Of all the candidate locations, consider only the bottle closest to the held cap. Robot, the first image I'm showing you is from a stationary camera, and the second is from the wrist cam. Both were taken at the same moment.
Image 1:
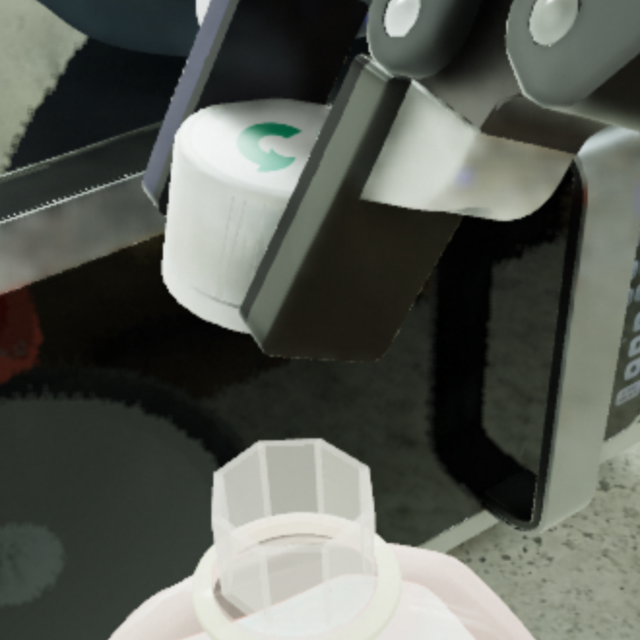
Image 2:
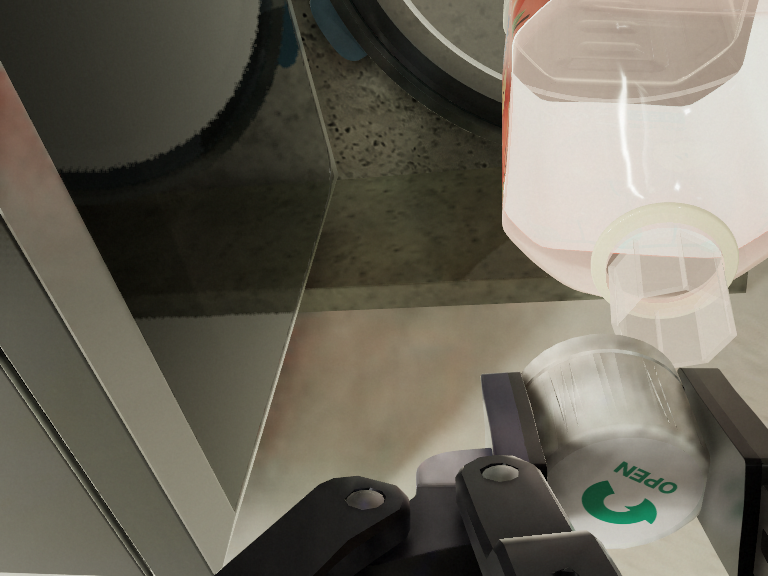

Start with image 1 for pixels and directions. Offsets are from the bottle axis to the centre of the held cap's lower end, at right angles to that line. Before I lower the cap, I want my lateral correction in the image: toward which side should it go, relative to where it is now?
The right.

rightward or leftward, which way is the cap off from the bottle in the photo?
leftward

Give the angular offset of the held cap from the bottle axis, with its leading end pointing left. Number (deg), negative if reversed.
10

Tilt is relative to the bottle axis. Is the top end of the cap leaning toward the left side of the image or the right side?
Right side

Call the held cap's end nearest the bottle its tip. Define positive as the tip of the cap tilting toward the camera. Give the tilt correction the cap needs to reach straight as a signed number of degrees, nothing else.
4

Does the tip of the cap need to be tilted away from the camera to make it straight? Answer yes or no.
no

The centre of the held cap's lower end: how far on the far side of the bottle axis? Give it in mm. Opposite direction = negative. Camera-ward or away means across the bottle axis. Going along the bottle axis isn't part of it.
19
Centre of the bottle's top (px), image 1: (291, 492)
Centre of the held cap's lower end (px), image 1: (269, 278)
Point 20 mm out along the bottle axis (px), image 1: (284, 388)
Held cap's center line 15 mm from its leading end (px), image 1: (280, 191)
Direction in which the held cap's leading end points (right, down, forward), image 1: [-0.04, 0.77, 0.64]
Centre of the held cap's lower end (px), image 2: (593, 398)
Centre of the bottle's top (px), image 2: (674, 329)
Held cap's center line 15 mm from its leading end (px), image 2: (607, 457)
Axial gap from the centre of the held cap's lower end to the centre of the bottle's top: 26 mm
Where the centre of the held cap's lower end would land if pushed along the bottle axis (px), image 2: (590, 301)
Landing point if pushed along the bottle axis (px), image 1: (278, 411)
